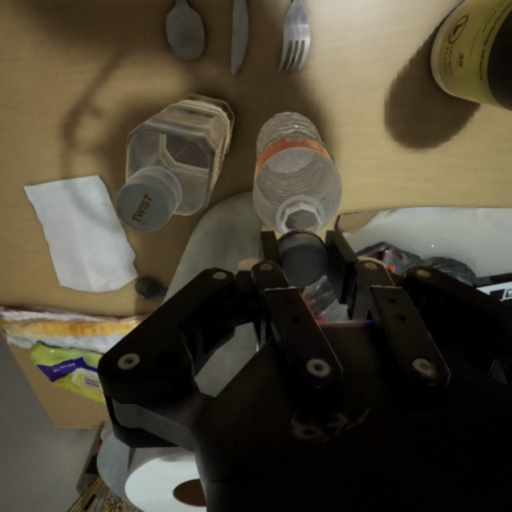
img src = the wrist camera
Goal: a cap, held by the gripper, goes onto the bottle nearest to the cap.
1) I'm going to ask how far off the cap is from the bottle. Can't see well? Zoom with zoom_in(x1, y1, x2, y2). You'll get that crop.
zoom_in(230, 190, 340, 300)
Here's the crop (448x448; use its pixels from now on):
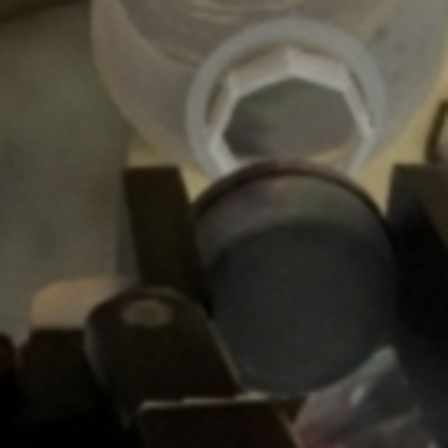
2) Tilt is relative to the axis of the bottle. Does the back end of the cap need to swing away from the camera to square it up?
Yes
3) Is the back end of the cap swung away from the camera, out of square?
No
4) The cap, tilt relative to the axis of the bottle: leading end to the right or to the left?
Left
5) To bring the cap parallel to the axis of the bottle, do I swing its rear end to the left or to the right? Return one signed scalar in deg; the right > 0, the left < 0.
-6
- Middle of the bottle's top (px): (290, 141)
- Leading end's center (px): (278, 266)
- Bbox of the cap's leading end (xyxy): [165, 159, 392, 366]
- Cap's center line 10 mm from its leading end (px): (292, 304)
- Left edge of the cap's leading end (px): (164, 290)
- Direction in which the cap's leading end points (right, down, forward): [-0.05, -0.46, 0.88]
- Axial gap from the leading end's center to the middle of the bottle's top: 35 mm
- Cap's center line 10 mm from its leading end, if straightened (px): (284, 310)
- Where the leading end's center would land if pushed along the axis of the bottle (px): (260, 141)
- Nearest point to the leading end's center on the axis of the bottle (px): (313, 266)
